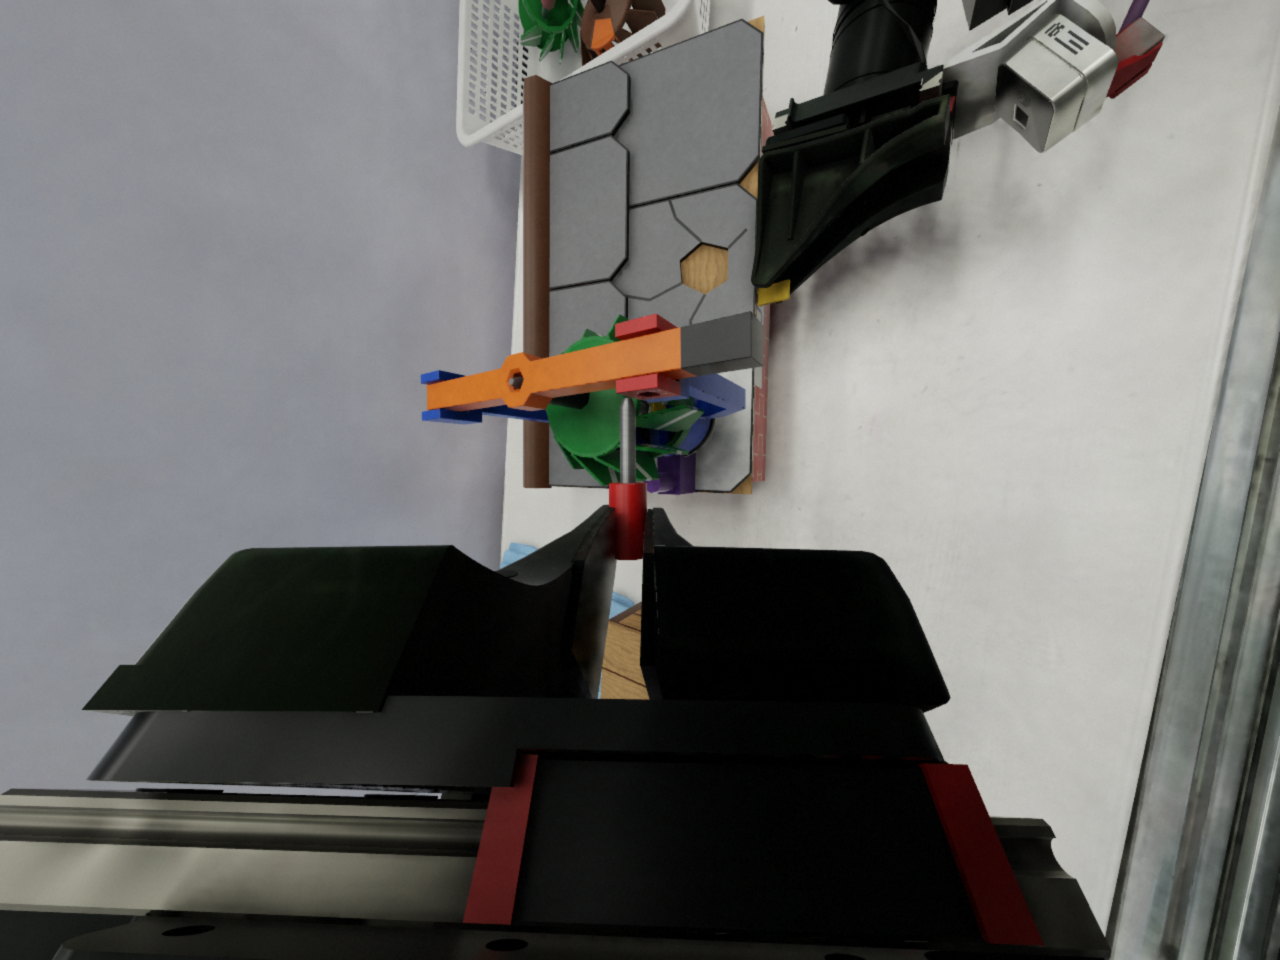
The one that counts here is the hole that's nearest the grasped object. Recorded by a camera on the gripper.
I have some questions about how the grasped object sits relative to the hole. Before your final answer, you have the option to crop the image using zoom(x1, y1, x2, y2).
zoom(560, 360, 680, 480)
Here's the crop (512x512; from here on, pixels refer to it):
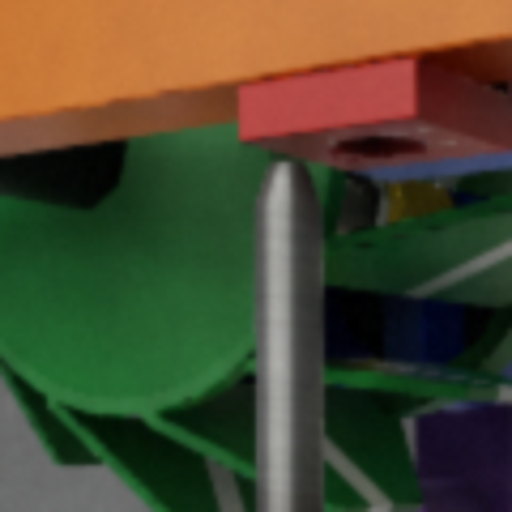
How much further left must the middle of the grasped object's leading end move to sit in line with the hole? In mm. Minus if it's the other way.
-8
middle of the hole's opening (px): (378, 146)
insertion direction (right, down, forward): [-0.01, -1.00, -0.04]
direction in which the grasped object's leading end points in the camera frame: [-0.01, -1.00, -0.04]
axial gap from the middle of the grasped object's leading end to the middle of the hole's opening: 2 mm
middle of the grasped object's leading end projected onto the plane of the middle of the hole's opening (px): (287, 145)
